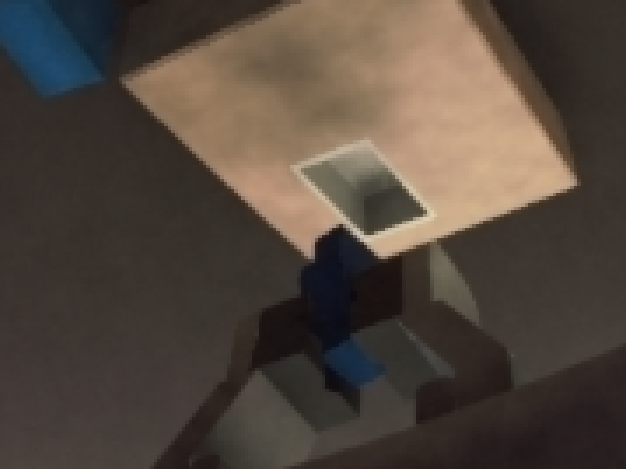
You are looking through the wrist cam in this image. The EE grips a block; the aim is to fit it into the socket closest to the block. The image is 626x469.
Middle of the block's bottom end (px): (361, 260)
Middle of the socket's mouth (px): (366, 192)
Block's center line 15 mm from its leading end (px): (359, 316)
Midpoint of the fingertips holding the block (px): (357, 299)
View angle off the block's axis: 39 degrees
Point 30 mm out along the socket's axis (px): (376, 325)
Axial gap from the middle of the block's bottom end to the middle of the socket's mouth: 17.4 mm
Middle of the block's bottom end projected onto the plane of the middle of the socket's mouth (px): (356, 186)
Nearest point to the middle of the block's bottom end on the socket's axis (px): (371, 266)

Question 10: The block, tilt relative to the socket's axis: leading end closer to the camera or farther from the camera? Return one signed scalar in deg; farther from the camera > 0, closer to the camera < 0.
+17

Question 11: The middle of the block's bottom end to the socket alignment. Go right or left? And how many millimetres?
1.8 mm right

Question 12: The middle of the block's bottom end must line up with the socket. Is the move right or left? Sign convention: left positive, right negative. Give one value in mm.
-1.8

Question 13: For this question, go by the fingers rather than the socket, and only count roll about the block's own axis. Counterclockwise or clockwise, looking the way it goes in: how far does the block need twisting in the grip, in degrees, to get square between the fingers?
clockwise, 12 degrees

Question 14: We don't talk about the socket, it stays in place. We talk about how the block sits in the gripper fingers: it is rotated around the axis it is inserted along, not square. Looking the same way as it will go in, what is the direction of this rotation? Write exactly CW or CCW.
CCW

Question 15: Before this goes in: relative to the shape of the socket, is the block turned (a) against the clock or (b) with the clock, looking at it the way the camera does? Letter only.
a

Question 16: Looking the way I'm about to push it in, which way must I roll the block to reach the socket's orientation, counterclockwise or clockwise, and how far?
Clockwise, 12°.

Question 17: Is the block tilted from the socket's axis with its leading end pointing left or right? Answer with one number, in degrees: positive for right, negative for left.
+3
